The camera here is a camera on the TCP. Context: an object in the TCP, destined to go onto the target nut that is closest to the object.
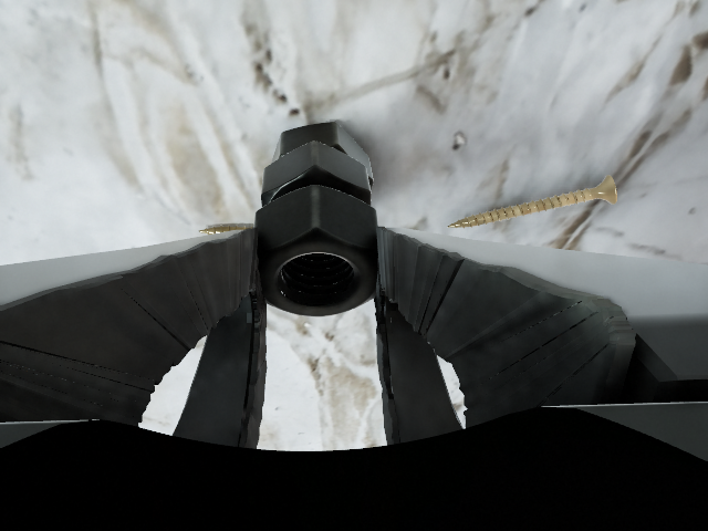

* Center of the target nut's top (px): (317, 222)
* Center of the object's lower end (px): (316, 230)
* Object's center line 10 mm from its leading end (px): (317, 272)
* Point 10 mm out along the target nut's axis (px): (318, 255)
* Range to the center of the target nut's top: 10.7 cm
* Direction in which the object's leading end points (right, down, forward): [-0.06, -0.76, 0.64]
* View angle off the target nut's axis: 35°
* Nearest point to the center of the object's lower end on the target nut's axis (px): (318, 242)
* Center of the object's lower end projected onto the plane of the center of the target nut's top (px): (316, 210)
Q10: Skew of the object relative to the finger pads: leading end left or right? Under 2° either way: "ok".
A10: ok
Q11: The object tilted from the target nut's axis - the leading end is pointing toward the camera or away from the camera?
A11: Toward
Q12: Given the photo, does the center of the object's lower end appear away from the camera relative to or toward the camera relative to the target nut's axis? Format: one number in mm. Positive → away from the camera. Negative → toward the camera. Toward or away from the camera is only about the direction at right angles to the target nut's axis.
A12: -2.8
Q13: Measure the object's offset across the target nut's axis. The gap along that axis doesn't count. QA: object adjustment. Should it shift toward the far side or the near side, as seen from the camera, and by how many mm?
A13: Far side, 2.8 mm
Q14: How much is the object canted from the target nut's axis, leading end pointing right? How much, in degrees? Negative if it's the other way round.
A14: 1
